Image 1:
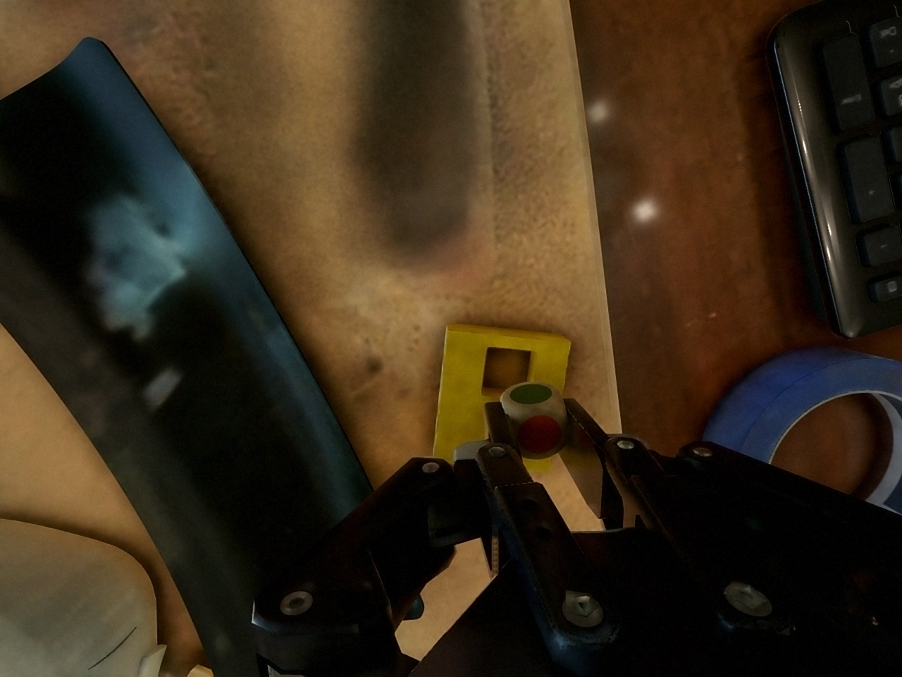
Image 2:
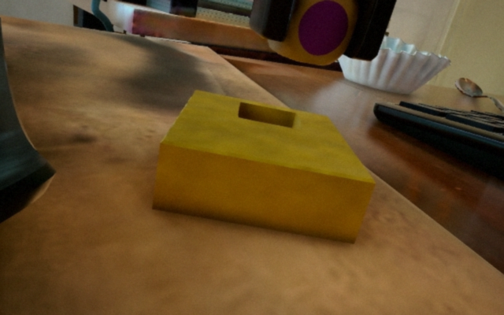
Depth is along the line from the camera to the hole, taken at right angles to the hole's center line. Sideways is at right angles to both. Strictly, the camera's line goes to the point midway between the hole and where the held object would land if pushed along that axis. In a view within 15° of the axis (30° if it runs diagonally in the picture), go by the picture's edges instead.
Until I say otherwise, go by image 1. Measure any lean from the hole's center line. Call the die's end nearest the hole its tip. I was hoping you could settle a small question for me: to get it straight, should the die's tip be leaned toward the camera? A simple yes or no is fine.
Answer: No

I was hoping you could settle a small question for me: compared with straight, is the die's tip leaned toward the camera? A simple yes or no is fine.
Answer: Yes

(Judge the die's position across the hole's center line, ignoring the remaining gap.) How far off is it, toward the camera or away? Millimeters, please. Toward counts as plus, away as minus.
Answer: -7.5 mm

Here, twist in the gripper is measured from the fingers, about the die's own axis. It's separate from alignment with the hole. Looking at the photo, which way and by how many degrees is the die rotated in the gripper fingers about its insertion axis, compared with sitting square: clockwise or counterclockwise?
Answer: counterclockwise, 6°

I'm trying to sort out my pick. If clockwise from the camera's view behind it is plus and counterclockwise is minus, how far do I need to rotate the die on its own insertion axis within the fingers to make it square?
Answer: 6°

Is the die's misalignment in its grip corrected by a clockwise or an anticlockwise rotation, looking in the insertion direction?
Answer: Clockwise

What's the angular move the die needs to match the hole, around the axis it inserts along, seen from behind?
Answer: 15 degrees clockwise

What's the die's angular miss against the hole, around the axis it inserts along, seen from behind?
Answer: 15 degrees counterclockwise
